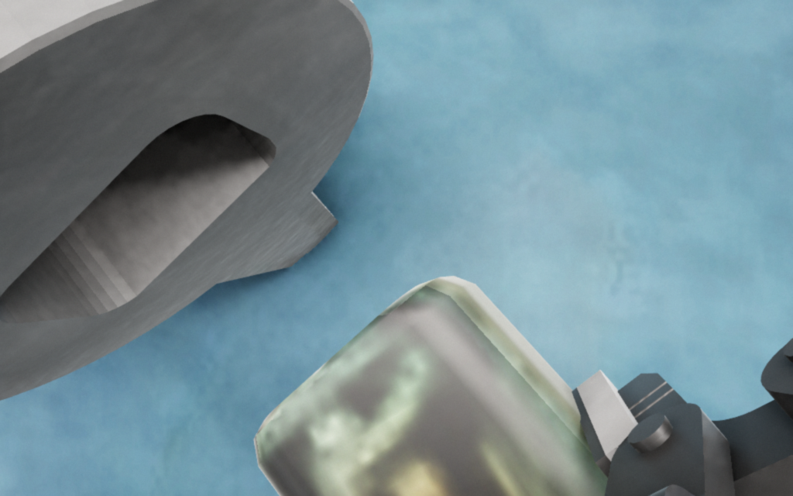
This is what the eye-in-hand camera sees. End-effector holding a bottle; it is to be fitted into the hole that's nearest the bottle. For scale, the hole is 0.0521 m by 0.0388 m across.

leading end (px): (356, 348)
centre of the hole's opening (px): (148, 226)
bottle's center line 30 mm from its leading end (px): (467, 484)
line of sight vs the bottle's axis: 84 degrees
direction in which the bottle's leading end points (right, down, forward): [-0.64, -0.74, 0.17]
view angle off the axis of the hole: 66 degrees
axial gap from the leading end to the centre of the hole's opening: 41.6 mm
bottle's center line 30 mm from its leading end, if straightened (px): (467, 483)
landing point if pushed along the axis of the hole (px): (216, 179)
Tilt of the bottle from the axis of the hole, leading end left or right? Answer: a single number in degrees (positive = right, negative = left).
0
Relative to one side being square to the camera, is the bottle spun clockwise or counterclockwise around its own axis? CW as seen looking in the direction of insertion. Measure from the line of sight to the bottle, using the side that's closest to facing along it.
counterclockwise
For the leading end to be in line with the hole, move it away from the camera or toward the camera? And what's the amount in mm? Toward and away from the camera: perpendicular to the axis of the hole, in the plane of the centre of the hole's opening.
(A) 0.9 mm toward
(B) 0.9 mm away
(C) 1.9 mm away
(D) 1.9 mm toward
A
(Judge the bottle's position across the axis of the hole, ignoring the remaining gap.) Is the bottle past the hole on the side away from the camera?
Yes
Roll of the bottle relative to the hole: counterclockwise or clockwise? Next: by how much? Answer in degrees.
counterclockwise, 1 degree
